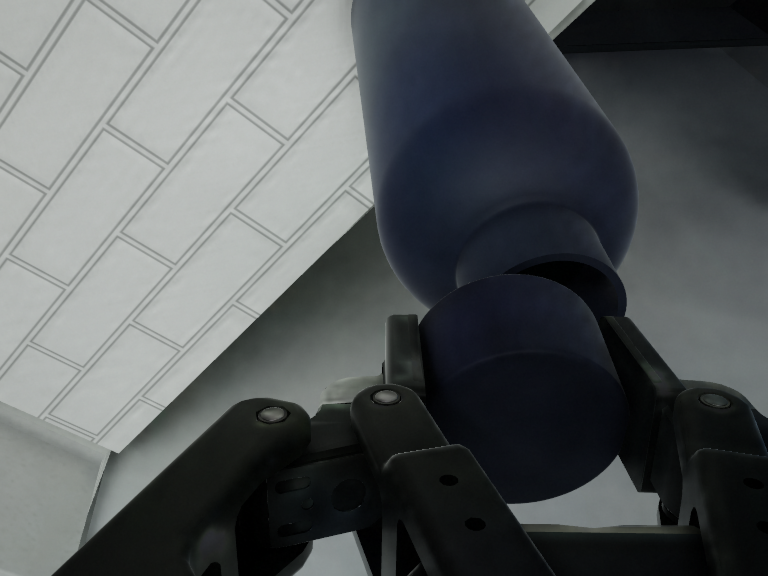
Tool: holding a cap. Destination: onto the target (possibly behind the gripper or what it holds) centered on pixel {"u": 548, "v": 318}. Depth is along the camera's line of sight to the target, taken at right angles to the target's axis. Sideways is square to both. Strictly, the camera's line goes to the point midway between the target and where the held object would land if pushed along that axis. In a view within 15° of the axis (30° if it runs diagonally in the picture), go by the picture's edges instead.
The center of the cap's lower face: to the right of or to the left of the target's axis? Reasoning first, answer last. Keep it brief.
Leading end at [504, 351], target at [548, 318]
Gap along the axis ≈ 7.0 mm
Pushed straight on, it lands at [498, 330]
Its miss has a component of 51.8 px to the left
Scale that way ≈ 4.35 px/mm
Offset = 51.8 / 4.35 = 11.9 mm
Answer: left
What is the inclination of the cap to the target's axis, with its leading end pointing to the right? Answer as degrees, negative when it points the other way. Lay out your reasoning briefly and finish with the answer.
Leading end at [504, 351]
20 mm back along its center line: [517, 412]
If it were straight, that would be at [524, 417]
The difference has a component of 5.0 px to the left
At about 4.92 px/mm, that's 5.0 / 4.92 = 1.0 mm
Its back end leans asin(1.0 / 20) = 3° that way, so its leading end points to the right
Answer: +3
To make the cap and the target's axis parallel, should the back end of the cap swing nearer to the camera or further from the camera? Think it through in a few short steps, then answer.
If it were straight, the cap would be seen about 45° from end-on
It's seen about 40° from end-on
Its back end leans 45 - 40 = 5° nearer to the camera, so its leading end points further from the camera
Answer: further
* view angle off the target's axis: 43 degrees
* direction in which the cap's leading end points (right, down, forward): [0.00, -0.56, 0.83]
